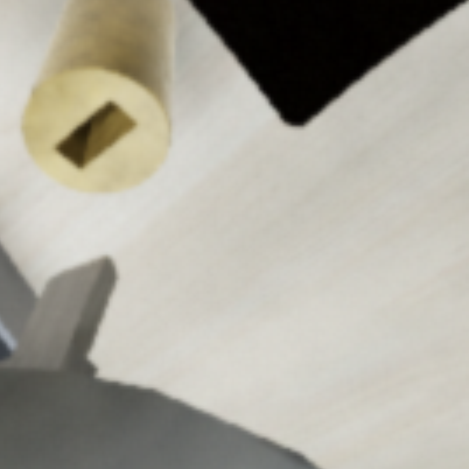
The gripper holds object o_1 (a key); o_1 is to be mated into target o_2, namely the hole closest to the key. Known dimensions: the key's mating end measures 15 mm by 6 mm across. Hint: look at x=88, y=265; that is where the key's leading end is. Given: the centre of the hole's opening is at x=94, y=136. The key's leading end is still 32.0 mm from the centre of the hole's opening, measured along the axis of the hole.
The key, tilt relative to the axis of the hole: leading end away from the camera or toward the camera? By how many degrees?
Toward, 2°
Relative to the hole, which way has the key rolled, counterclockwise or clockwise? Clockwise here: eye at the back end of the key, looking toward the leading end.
Clockwise
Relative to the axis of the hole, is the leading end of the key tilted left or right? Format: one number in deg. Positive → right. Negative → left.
10
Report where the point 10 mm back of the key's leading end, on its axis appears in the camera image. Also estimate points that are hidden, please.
x=67, y=312
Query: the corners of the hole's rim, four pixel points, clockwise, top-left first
x=52, y=147, x=110, y=99, x=138, y=124, x=80, y=170
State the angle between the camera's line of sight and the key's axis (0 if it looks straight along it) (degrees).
48°
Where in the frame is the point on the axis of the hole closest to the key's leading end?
x=70, y=250
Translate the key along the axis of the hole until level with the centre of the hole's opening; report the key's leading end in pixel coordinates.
x=108, y=149
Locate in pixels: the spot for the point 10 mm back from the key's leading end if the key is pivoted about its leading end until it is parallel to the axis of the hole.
x=79, y=313
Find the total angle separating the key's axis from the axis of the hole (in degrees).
10°
